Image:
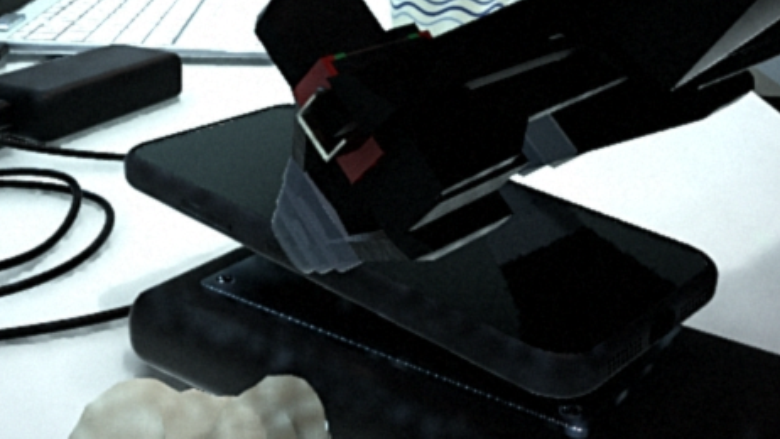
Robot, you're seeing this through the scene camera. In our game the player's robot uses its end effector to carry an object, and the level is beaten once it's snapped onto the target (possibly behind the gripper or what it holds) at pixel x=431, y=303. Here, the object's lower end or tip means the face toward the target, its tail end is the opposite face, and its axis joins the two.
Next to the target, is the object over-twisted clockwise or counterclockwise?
clockwise

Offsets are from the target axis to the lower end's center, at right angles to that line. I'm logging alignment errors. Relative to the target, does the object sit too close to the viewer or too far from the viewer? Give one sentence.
It sits too far from the viewer.

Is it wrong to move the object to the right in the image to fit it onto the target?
No

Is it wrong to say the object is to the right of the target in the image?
Yes

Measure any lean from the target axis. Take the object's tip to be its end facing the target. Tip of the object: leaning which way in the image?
Left

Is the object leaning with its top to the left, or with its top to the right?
Top to the right

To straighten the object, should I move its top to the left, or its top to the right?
Top to the left

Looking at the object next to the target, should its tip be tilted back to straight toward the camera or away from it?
Its tip should be tilted back toward the camera.

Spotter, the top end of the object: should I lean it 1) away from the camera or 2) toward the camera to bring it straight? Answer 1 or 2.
1

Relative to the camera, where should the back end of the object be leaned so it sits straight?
Away from the camera
